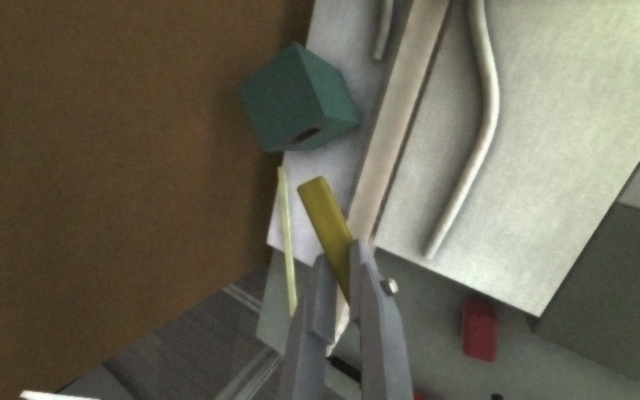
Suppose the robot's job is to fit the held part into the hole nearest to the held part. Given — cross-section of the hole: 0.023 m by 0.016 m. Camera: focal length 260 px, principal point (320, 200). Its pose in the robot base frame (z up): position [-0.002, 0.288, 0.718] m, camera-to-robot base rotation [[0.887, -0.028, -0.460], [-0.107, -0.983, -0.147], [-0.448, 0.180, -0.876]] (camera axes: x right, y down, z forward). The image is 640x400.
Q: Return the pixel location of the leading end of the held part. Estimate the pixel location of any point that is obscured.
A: (310, 181)
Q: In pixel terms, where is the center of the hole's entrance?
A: (303, 136)
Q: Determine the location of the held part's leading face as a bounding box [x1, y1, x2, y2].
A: [295, 174, 324, 187]
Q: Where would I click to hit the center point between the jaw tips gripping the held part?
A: (343, 253)
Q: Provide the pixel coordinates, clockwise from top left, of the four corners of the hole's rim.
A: (284, 143), (311, 127), (323, 129), (297, 143)
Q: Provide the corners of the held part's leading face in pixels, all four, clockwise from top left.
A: (295, 186), (321, 174), (324, 176), (299, 187)
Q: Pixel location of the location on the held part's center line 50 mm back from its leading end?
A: (342, 254)
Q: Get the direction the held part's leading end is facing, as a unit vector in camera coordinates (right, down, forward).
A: [-0.41, -0.91, 0.07]
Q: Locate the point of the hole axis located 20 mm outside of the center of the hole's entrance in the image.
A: (315, 163)
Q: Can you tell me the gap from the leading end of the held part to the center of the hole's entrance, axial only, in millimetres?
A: 30.5 mm
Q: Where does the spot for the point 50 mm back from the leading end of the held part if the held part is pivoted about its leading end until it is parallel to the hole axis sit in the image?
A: (339, 254)
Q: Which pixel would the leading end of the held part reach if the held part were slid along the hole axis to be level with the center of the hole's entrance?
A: (292, 136)
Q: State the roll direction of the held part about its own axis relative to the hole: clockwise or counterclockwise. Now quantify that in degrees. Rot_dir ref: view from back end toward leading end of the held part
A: Clockwise, 20.4 degrees
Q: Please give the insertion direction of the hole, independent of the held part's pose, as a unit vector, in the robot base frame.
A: [-0.31, 0.95, 0.00]
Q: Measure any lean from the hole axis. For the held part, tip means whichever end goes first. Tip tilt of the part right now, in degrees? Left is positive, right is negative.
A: +2.2°
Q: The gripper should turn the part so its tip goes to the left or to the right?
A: So the tip goes to the right.
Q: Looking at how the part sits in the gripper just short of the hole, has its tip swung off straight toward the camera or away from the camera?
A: Its tip has swung 4.0° away from the camera.
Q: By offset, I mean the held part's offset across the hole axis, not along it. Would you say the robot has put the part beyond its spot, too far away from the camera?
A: No
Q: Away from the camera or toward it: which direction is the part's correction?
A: Away from the camera.
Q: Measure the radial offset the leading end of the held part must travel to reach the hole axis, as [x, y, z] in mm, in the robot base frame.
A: [1.6, 0.5, -12.2]
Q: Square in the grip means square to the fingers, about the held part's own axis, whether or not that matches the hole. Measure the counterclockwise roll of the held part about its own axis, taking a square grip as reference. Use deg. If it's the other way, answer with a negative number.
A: -17.4
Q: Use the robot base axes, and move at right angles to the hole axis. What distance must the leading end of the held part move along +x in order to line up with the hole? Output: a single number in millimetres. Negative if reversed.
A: 1.6
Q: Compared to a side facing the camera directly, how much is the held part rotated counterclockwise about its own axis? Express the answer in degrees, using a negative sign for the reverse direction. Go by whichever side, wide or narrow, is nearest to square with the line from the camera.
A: 9.0
